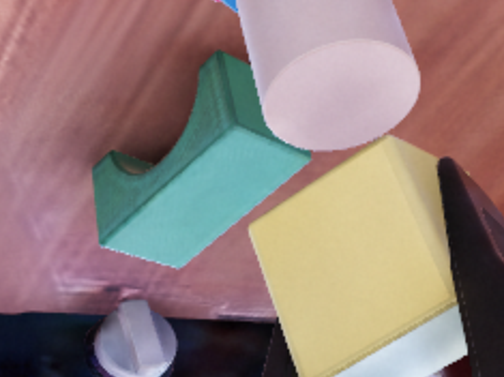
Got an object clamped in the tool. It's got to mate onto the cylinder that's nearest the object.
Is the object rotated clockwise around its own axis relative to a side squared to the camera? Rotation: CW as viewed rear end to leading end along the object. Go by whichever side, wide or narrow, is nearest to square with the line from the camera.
no
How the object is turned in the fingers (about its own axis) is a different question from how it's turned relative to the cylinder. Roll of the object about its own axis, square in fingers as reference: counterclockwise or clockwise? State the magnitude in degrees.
clockwise, 1°
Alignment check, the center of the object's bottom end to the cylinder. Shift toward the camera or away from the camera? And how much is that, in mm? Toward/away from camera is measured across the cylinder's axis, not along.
toward, 2 mm
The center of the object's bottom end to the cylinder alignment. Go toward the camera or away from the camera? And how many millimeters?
toward, 2 mm
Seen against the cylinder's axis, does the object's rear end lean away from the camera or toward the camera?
away
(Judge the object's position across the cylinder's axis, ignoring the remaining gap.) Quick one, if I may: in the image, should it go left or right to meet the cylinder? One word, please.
right
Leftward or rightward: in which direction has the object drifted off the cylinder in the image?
Leftward
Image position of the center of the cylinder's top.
(343, 99)
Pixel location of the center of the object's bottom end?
(363, 195)
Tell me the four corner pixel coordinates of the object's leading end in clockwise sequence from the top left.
(241, 225), (386, 129), (471, 169), (344, 249)
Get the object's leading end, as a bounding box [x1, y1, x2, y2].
[241, 129, 471, 249]
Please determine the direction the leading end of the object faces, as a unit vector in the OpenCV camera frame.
[-0.39, -0.82, 0.42]
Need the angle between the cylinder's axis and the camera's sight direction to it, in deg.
50°
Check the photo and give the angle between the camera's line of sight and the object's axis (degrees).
67°
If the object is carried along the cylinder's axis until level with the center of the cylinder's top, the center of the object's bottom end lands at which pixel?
(336, 109)
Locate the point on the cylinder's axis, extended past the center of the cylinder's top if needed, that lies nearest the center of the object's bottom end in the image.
(371, 186)
